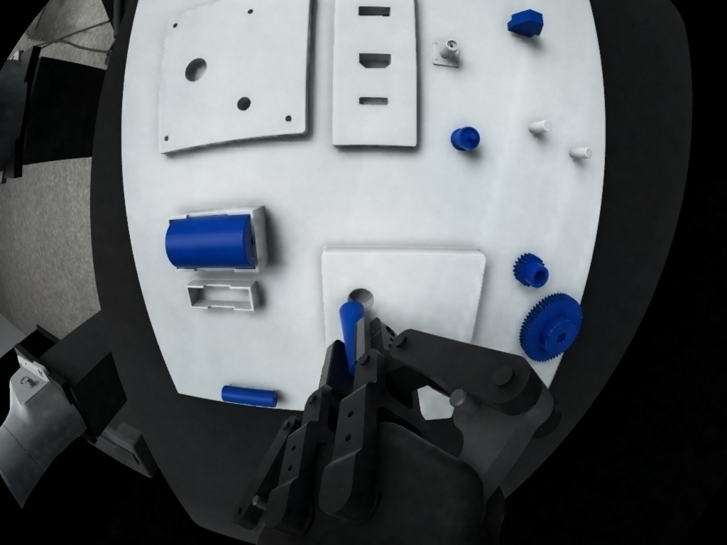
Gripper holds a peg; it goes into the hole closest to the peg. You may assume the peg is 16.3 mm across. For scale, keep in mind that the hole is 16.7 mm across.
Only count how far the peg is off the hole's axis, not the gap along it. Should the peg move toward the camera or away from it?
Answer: toward

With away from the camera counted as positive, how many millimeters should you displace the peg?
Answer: -4.9 mm

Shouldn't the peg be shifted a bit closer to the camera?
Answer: Yes

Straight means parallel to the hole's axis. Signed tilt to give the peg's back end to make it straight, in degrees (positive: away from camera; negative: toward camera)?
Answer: -9°

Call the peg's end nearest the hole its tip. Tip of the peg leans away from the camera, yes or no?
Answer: No

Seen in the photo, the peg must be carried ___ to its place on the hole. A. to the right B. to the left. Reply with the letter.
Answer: A

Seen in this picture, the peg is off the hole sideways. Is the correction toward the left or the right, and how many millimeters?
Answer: Toward the right, 5.4 mm

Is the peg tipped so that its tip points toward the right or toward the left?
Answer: Its tip points toward the left.

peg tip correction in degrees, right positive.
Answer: 10
